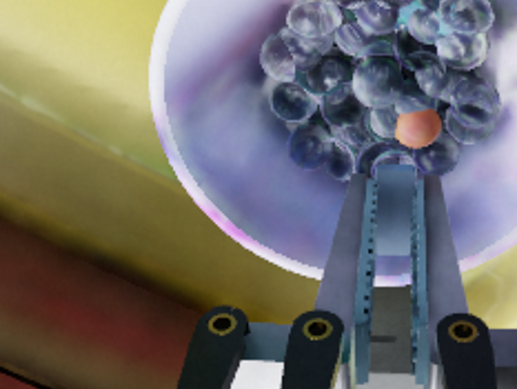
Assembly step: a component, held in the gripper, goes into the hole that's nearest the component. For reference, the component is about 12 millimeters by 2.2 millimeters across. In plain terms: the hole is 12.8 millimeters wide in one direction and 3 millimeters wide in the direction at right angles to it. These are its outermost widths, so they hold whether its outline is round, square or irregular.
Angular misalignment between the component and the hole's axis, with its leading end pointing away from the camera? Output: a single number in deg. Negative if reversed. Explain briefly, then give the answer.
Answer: If it were straight, the component would be seen about 45° from end-on
It's seen about 47° from end-on
Its back end leans 47 - 45 = 2° further from the camera, so its leading end points nearer to the camera
So: -2

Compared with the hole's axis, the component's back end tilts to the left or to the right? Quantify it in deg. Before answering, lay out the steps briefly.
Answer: Leading end at (393, 253)
30 mm back along its center line: (395, 178)
If it were straight, that would be at (401, 180)
The difference has a component of 5.7 px to the left
At about 3.43 px/mm, that's 5.7 / 3.43 = 1.7 mm
Its back end leans asin(1.7 / 30) = 3° that way, so its leading end points to the right
So: 3° left

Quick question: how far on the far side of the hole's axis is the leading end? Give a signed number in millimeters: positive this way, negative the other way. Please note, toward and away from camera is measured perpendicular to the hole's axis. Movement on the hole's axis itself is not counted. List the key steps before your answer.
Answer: Leading end at (393, 253), hole at (379, 339)
Gap along the axis ≈ 40.1 mm
Pushed straight in, it lands at (385, 330)
Its miss has a component of 9.1 px further from the camera
Scale that way ≈ 2.16 px/mm
Offset = 9.1 / 2.16 = 4.2 mm
So: 4.2

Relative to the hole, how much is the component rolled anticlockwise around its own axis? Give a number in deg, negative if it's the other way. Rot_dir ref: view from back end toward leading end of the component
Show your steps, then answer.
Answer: Across its leading end, its midline runs from (375, 253) to (411, 253)
Matched to the hole, that would run from (375, 253) to (411, 253)
So it's rolled about 0°
So: 0
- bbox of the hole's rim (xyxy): [361, 335, 396, 343]
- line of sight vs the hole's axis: 37°
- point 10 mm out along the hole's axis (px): (380, 322)
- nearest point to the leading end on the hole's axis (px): (385, 262)
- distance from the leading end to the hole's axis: 4.7 mm
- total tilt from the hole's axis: 3°
